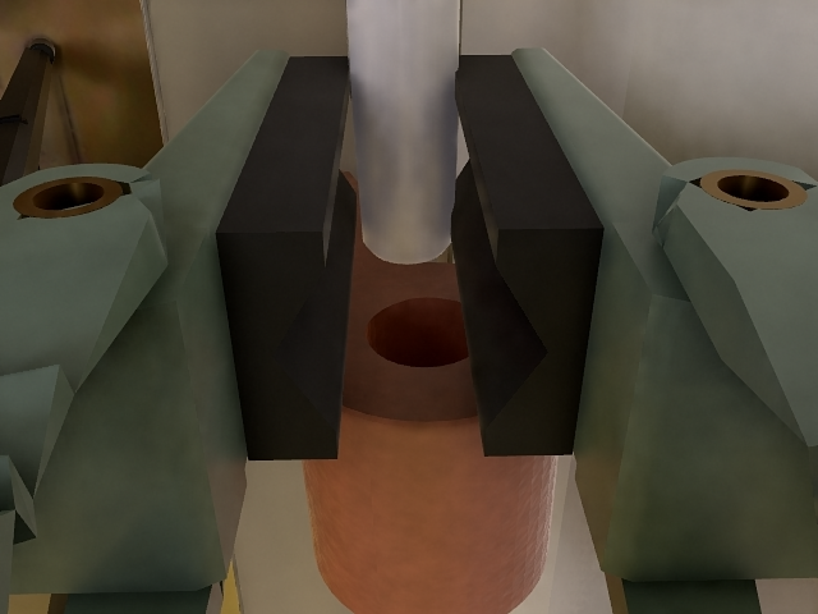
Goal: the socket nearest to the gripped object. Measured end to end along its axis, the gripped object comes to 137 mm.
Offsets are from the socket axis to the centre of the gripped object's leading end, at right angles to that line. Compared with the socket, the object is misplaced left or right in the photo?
Left

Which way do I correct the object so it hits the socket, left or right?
right

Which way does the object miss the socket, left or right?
left

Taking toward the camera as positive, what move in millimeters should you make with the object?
2.7 mm

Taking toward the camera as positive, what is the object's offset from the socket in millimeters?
-2.7 mm
